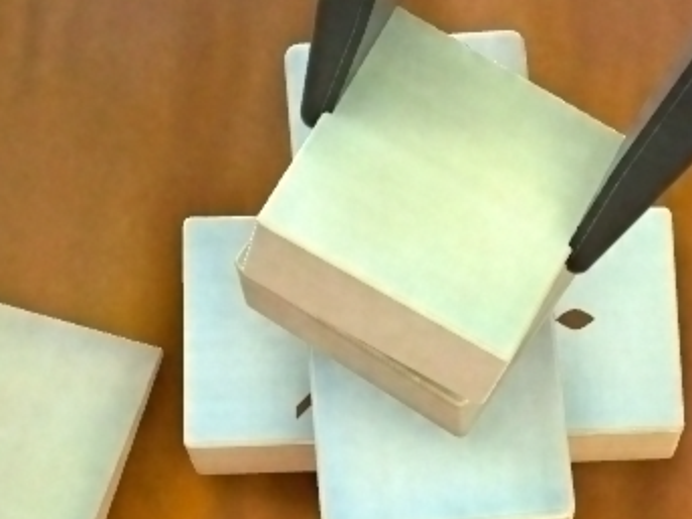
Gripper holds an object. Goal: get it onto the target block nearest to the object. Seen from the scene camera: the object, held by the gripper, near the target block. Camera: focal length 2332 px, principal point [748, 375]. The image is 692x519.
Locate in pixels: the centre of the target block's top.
[423, 228]
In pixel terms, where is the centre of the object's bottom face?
[424, 233]
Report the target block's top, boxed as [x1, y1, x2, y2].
[228, 52, 611, 410]
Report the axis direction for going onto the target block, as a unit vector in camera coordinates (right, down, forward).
[-0.12, 0.27, 0.95]
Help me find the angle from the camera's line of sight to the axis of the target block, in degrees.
20
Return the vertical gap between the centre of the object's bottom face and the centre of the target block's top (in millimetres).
7
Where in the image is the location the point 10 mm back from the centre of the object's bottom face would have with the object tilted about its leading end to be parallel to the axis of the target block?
[423, 201]
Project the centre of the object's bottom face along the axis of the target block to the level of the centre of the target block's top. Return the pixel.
[425, 253]
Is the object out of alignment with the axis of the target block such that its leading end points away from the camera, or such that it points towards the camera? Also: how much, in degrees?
4° towards
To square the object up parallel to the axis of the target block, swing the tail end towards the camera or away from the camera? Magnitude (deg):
4° towards
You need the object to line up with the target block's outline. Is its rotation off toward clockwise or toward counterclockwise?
It's off toward counterclockwise.
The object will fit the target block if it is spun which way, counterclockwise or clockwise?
clockwise
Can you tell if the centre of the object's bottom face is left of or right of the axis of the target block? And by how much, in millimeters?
0 mm
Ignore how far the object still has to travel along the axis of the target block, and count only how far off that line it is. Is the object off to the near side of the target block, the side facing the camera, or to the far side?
near
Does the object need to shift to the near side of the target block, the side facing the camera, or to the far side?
far
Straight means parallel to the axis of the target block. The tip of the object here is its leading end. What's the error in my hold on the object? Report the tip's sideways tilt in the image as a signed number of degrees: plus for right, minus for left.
-11°
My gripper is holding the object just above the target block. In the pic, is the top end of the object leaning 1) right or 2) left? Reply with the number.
1
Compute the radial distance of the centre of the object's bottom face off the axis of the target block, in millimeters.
3
